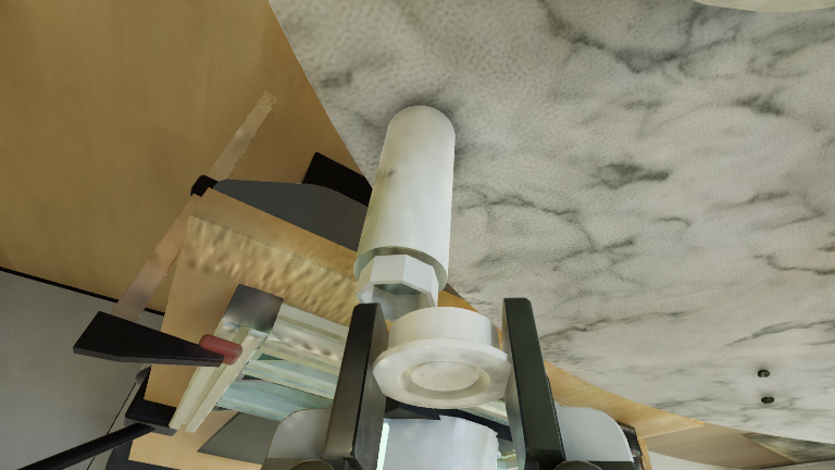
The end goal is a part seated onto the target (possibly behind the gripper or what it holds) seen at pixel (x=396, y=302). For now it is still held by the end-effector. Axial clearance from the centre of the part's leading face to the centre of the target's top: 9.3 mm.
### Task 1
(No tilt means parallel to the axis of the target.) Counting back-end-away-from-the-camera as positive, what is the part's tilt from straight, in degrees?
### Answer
-3 degrees

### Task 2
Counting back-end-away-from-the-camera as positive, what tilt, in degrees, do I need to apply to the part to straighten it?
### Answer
3 degrees

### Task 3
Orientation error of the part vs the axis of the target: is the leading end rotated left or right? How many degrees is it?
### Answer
3° left

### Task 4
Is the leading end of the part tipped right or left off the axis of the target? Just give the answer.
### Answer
left

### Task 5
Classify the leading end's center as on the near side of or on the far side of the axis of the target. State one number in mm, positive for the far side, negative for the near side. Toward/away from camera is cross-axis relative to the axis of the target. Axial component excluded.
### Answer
-1.2

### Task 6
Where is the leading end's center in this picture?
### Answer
(443, 336)

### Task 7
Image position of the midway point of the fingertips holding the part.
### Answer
(443, 319)

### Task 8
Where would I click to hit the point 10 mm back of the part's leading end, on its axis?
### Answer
(443, 373)

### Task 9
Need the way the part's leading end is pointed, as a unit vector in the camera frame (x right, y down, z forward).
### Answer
[0.03, -0.72, 0.69]

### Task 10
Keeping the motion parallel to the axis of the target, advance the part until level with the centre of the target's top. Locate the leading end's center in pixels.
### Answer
(445, 305)

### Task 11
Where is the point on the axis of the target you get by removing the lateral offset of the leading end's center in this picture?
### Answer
(391, 332)

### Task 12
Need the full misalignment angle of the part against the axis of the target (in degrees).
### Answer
5
